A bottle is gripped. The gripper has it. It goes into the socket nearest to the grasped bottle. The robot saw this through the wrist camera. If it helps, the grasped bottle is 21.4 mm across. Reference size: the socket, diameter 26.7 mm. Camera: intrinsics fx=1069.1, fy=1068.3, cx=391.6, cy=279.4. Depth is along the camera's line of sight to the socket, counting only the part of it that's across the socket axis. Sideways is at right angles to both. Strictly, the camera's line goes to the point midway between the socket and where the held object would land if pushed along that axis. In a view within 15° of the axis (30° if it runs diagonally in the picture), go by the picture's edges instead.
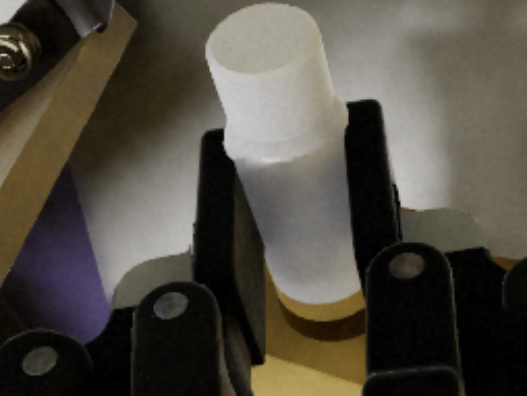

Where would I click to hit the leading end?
(331, 281)
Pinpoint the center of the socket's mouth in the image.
(342, 283)
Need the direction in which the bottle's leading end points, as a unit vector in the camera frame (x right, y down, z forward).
[0.12, 0.58, 0.80]
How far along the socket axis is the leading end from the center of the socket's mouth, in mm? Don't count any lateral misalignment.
1.7 mm
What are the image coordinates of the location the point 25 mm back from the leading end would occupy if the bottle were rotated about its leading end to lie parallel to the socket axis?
(289, 204)
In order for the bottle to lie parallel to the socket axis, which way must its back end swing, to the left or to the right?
Left
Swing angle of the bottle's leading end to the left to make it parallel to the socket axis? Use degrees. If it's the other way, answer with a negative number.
-7.4
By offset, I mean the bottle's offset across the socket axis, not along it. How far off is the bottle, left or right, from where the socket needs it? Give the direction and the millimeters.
1.7 mm left
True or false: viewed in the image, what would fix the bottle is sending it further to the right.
True
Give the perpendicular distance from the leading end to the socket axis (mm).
1.8
